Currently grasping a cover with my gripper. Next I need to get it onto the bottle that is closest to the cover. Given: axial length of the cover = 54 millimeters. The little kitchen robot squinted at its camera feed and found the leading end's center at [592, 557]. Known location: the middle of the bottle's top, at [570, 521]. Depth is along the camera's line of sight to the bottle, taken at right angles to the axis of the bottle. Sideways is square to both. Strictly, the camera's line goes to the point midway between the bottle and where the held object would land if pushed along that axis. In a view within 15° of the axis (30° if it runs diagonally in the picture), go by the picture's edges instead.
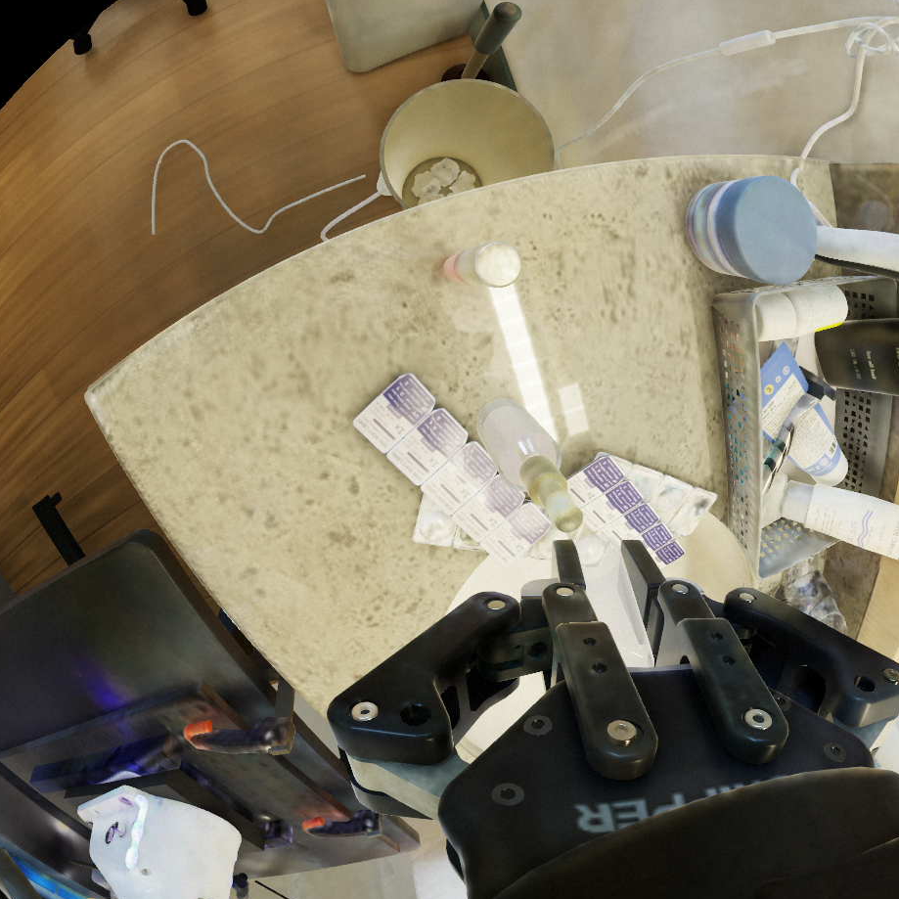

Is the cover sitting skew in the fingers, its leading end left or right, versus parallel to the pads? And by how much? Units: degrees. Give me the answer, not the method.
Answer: 1.4° left

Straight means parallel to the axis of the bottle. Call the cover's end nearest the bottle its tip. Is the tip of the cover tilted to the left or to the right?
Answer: The tip is tilted to the right.

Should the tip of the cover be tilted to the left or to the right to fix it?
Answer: The tip should be tilted to the left.

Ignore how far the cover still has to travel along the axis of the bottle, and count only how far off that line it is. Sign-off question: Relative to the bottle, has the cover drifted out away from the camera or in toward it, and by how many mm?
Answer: Out away from the camera, 2.5 mm
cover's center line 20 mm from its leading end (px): [602, 593]
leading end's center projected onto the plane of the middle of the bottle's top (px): [572, 526]
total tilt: 12.4°
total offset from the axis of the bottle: 2.5 mm
